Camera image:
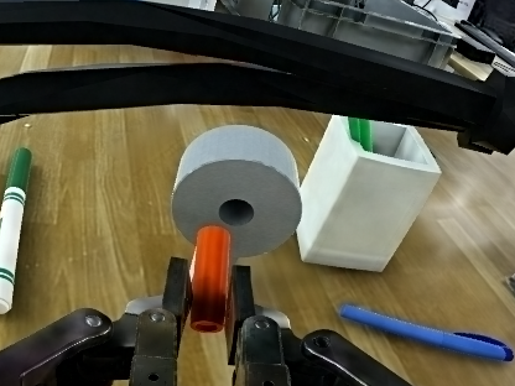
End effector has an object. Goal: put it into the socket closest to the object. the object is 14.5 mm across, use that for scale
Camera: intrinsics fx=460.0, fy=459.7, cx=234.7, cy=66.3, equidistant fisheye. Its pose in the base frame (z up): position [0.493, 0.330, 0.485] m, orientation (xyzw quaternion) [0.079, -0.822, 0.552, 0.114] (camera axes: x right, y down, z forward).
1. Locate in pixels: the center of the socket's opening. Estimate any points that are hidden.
(236, 212)
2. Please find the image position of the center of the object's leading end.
(213, 234)
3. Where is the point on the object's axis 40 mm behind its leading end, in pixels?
(207, 314)
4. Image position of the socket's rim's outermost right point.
(254, 214)
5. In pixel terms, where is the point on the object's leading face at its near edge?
(214, 225)
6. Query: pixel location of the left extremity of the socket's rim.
(218, 211)
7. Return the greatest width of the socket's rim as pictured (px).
35 px
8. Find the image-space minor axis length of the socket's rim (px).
27 px
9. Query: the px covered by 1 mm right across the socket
2.1
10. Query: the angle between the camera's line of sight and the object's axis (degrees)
56.0°
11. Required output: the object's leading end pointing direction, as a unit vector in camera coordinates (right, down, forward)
[0.03, -0.57, 0.82]
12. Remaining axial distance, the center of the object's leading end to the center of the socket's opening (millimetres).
16.3 mm
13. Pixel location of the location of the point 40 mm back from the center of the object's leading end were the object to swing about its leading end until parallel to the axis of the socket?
(206, 302)
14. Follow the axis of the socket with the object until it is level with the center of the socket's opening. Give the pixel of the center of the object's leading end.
(216, 212)
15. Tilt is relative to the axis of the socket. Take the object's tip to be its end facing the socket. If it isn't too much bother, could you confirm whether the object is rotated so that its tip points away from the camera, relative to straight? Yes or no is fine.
No
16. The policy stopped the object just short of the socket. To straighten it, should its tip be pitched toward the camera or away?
Its tip should be pitched away from the camera.
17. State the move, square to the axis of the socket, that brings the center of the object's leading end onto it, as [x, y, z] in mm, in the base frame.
[-9.3, 0.3, 2.5]
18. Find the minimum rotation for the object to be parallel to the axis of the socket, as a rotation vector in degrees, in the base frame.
[13, 0, -3]
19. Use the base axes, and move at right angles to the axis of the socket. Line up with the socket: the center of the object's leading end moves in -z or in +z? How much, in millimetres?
+z, 2.5 mm
